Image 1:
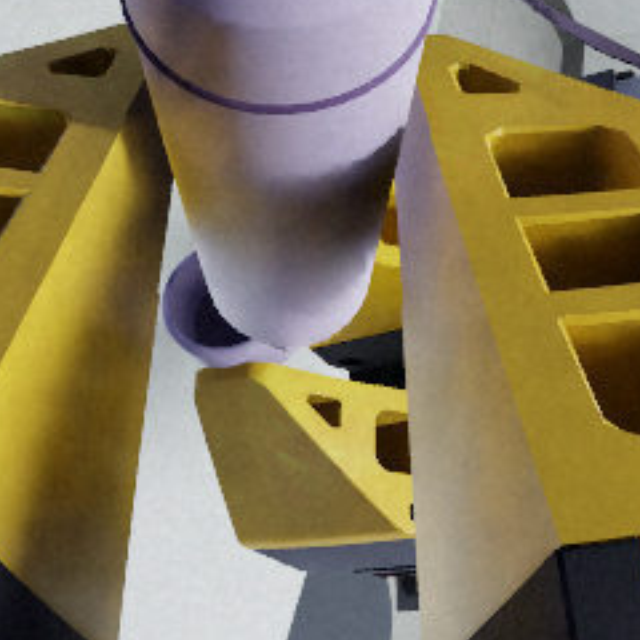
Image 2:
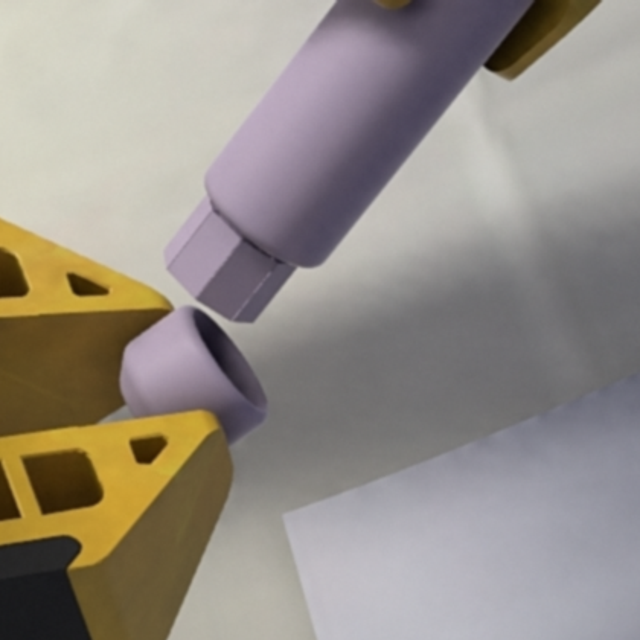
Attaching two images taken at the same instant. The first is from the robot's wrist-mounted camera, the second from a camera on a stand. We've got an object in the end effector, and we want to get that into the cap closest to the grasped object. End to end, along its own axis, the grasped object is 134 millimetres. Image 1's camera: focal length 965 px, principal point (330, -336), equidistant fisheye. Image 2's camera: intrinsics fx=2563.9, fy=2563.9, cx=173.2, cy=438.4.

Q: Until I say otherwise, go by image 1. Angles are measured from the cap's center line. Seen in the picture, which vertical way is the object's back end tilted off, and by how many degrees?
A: Down, 7°
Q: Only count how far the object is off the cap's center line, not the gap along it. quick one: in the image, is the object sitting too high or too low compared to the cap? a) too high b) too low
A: b
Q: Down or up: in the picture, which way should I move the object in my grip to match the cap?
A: up
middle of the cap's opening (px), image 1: (222, 295)
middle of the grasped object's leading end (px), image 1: (289, 299)
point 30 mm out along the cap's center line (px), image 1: (148, 214)
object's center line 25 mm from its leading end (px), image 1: (287, 251)
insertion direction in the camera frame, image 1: [0.24, 0.83, 0.50]
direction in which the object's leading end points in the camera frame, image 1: [-0.03, 0.79, 0.61]
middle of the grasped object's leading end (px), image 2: (208, 286)
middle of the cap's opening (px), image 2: (229, 359)
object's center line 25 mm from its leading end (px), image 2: (310, 155)
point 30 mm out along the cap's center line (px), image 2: (393, 244)
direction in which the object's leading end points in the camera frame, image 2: [-0.58, 0.73, 0.36]
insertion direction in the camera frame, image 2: [-0.79, 0.56, 0.25]
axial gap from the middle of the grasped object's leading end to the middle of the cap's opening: 5.1 mm
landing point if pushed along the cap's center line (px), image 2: (180, 306)
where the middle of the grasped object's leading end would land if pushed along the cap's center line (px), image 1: (298, 311)
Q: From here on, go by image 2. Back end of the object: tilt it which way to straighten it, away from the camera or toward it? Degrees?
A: Away from the camera, 7°
